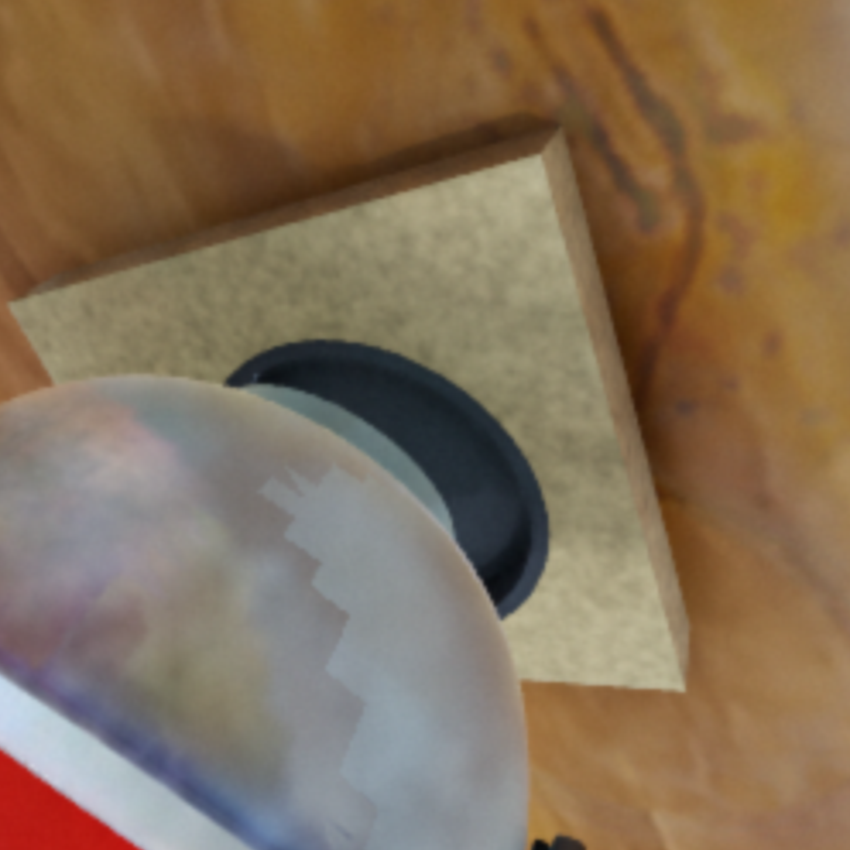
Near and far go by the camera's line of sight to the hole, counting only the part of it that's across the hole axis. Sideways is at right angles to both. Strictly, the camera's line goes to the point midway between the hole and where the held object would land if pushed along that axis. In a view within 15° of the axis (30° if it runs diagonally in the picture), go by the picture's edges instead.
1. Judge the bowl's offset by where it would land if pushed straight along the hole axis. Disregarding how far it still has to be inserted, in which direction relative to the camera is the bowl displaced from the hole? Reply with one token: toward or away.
toward

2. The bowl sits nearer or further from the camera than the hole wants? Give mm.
Nearer, 26.6 mm.

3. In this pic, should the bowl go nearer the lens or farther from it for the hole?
Farther

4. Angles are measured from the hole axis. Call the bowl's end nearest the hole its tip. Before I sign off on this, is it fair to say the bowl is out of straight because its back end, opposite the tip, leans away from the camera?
Yes

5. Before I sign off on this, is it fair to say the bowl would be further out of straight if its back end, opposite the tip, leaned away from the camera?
Yes
